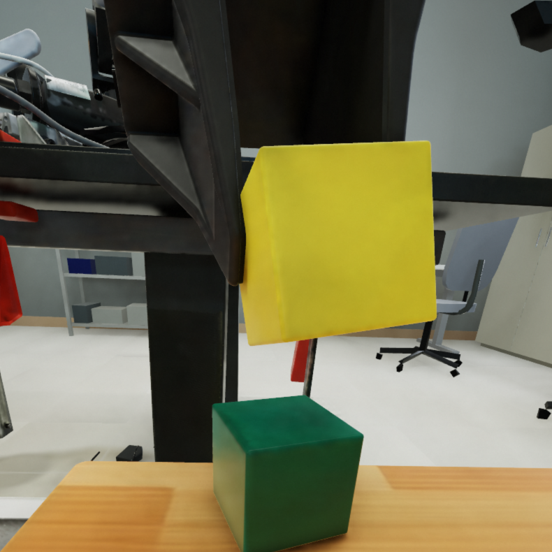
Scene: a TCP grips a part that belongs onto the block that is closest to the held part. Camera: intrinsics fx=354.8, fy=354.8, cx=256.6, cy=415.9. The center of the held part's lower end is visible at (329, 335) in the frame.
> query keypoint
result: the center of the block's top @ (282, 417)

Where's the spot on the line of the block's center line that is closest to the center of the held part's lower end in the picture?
(289, 329)

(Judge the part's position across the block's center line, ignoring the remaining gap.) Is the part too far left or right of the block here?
right

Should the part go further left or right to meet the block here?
left

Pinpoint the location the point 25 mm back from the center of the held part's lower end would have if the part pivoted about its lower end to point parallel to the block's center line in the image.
(345, 198)

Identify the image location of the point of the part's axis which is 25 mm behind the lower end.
(316, 207)

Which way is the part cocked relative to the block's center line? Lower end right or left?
Right

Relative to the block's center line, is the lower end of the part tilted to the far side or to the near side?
Near side

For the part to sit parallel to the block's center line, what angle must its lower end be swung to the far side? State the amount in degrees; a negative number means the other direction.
+9

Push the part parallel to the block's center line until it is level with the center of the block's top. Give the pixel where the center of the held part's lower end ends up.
(317, 428)

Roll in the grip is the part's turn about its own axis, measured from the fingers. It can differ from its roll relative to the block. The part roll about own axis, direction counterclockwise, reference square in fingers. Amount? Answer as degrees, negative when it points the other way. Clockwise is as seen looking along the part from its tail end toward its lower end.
+1

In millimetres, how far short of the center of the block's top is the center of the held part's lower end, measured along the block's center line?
21.7 mm

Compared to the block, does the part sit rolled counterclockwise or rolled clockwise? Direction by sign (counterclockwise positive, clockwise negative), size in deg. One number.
-7

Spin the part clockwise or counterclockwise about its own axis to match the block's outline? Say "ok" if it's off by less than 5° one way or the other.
Counterclockwise

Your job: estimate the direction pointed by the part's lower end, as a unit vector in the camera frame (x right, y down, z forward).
[0.14, 0.97, 0.20]

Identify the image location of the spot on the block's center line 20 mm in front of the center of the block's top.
(288, 336)

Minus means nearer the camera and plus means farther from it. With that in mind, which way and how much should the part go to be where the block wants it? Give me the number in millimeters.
+4.7 mm

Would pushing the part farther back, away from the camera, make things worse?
No
